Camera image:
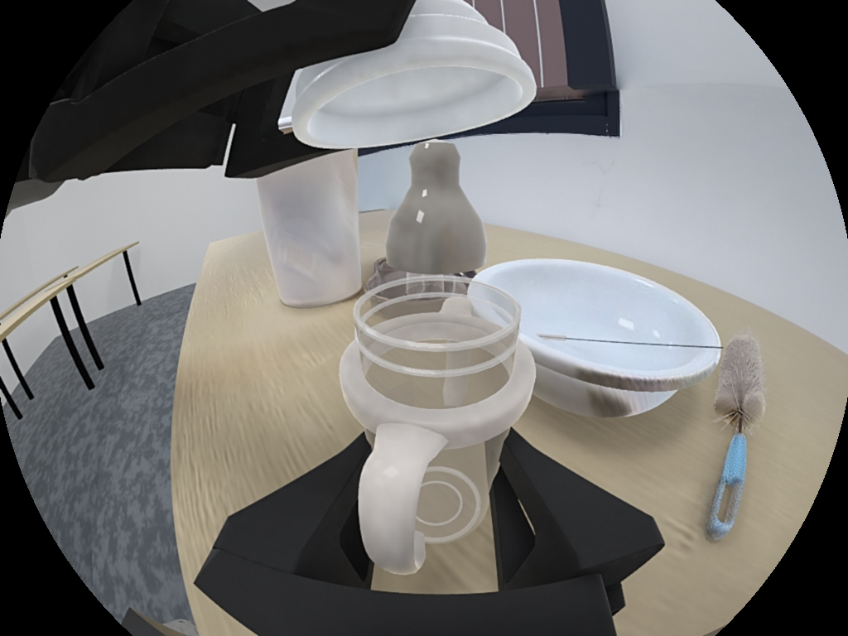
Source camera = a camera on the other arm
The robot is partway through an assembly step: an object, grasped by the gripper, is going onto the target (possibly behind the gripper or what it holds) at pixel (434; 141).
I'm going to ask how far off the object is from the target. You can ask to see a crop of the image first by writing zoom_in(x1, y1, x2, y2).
zoom_in(190, 0, 560, 370)
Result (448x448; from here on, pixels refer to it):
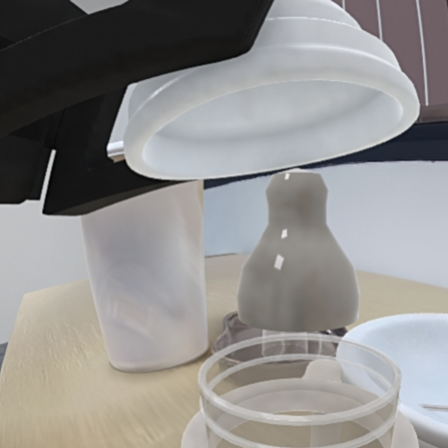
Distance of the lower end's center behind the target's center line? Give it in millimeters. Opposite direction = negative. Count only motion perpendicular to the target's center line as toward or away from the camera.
-5.7
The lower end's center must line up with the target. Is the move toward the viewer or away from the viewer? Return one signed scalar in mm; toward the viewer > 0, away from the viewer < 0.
-5.7
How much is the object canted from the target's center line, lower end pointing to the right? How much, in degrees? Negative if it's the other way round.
9.4
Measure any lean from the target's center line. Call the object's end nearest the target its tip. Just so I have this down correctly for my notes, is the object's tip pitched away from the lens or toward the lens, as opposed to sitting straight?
Toward
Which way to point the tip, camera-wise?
Away from the camera.
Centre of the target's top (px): (296, 171)
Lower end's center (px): (274, 140)
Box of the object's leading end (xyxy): [125, 73, 420, 181]
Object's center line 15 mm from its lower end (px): (259, 72)
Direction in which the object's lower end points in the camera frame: [0.18, 0.92, 0.36]
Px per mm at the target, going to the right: 5.2
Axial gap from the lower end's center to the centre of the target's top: 5.4 mm
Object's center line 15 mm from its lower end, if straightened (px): (272, 67)
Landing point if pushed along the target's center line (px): (274, 168)
